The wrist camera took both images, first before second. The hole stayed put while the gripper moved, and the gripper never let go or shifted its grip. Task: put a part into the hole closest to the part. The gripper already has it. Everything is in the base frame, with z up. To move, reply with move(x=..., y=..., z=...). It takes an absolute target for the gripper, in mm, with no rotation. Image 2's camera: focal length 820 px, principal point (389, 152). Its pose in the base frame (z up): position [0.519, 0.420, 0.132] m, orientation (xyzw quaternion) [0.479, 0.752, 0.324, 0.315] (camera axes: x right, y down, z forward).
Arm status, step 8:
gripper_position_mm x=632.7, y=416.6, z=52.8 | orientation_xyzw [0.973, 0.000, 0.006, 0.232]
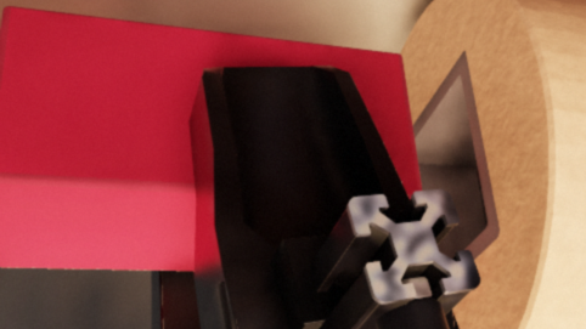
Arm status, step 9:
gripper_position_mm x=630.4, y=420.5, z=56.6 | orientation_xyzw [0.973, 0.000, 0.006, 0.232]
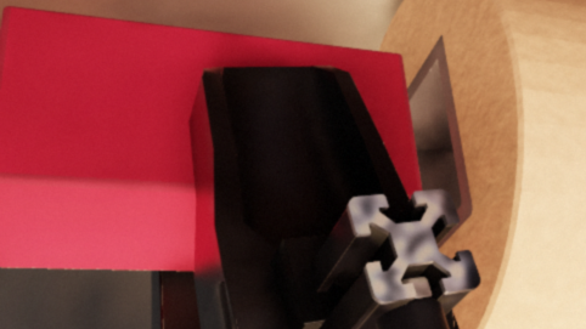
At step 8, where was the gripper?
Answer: x=632.7, y=416.6, z=52.8
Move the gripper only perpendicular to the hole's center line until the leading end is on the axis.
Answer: move(x=636.6, y=419.4, z=52.9)
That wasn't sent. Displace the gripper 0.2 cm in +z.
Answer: move(x=630.4, y=420.5, z=58.6)
